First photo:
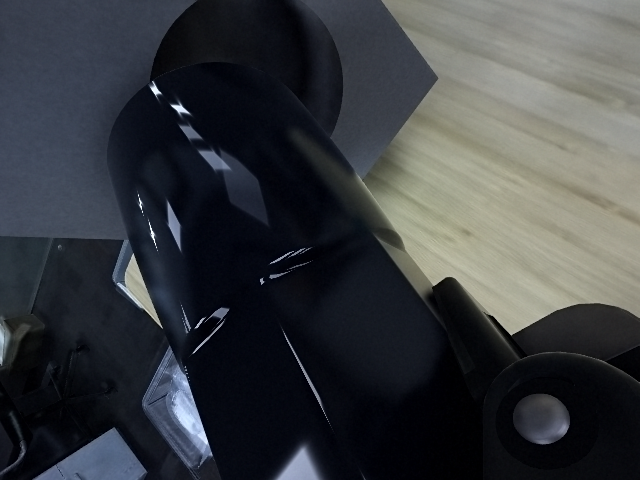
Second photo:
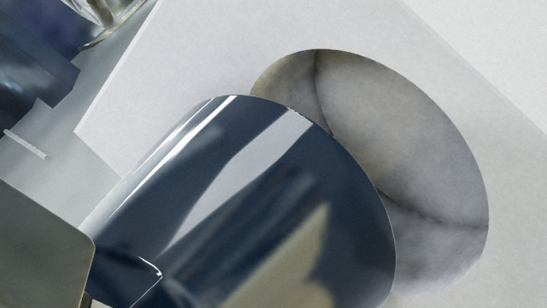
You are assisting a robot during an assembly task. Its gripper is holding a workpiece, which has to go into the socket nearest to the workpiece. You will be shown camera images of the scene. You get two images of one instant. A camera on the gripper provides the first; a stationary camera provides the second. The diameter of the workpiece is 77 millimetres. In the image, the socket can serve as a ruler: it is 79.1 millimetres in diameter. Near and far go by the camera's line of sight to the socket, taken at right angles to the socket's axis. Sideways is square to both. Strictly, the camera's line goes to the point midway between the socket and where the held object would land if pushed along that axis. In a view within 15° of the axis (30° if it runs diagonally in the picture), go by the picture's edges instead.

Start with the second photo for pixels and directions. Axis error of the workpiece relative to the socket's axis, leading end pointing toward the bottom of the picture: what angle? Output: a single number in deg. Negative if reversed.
0.5
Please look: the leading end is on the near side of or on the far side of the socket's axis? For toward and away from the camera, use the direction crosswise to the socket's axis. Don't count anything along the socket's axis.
far side
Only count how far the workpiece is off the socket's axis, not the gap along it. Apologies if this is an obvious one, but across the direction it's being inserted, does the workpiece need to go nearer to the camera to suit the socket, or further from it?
nearer
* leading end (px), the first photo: (229, 171)
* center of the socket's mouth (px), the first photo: (262, 116)
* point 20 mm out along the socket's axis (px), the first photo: (282, 141)
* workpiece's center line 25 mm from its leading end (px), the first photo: (251, 211)
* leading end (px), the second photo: (279, 213)
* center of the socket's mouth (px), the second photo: (362, 175)
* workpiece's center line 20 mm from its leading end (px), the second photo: (239, 251)
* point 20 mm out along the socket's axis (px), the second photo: (323, 213)
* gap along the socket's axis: 11.8 mm
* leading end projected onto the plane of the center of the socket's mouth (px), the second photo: (302, 192)
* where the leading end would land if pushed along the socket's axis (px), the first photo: (220, 155)
